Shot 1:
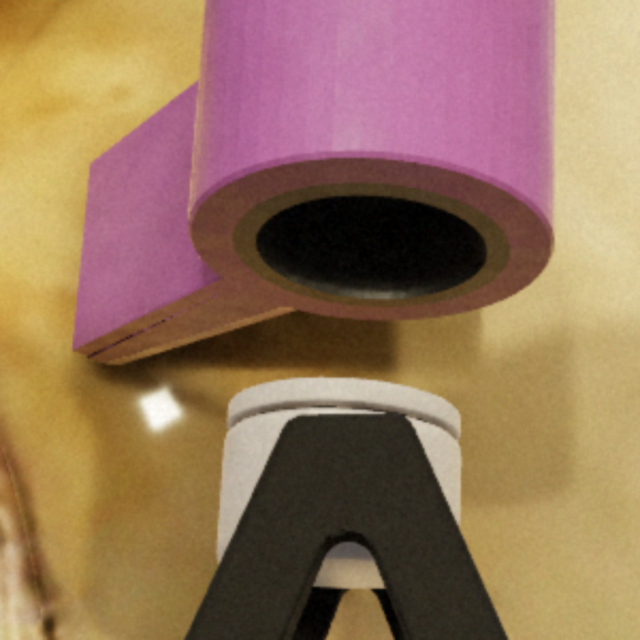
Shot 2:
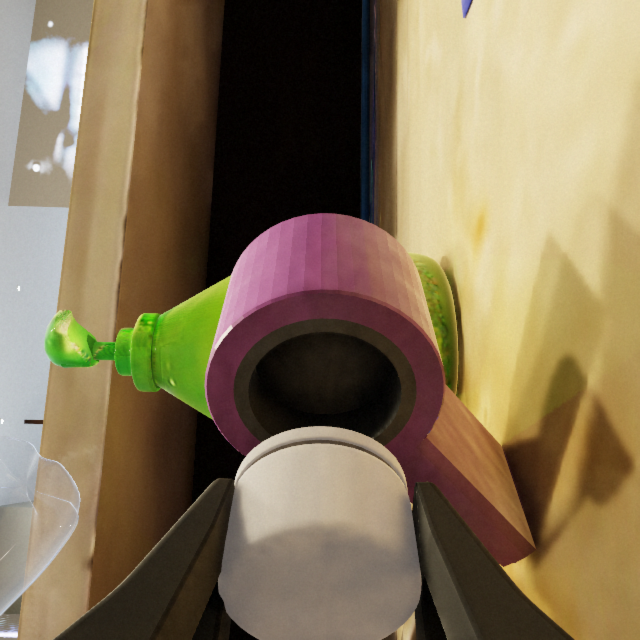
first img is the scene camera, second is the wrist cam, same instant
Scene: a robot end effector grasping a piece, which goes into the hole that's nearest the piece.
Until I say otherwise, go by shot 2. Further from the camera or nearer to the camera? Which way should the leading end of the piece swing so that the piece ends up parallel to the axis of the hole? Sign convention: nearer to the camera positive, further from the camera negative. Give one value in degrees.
-0.2

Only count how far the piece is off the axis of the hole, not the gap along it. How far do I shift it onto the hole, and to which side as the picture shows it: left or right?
0.7 mm to the right

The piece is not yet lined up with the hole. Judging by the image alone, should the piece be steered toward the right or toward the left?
Toward the right

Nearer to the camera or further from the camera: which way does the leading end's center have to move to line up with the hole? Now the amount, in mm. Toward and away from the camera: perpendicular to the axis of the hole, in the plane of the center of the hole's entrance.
nearer, 2.7 mm

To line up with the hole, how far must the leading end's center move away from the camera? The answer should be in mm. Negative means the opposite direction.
-2.7
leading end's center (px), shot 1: [345, 414]
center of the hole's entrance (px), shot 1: [372, 252]
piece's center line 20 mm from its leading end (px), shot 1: [338, 563]
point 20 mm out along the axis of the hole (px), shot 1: [366, 392]
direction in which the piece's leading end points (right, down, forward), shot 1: [0.03, -0.98, 0.19]
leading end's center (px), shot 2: [320, 490]
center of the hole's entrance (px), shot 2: [324, 396]
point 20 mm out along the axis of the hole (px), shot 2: [324, 465]
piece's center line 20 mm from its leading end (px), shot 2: [319, 589]
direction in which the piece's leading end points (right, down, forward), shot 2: [0.01, -0.53, 0.85]
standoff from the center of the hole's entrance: 23.4 mm
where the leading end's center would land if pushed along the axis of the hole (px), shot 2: [321, 406]
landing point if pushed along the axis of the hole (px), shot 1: [352, 249]
